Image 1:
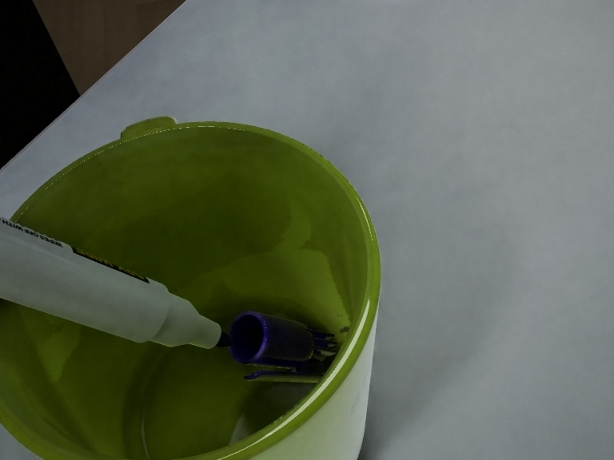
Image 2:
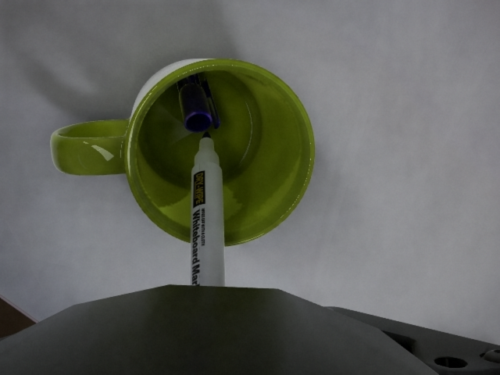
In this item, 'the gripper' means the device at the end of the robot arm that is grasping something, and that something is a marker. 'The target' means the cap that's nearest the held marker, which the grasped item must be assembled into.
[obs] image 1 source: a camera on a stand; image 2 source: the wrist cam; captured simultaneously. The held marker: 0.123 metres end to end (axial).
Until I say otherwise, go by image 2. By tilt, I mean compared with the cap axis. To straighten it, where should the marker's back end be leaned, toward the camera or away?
It should be leaned away from the camera.

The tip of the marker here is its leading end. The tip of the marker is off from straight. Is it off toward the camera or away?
away

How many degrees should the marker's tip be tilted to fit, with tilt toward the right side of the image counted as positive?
-9°

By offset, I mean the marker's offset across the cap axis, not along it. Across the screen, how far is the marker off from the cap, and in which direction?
3.1 mm to the right

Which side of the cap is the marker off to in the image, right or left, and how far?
Right, 3.1 mm

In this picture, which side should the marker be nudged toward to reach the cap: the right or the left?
It should be nudged toward the left.
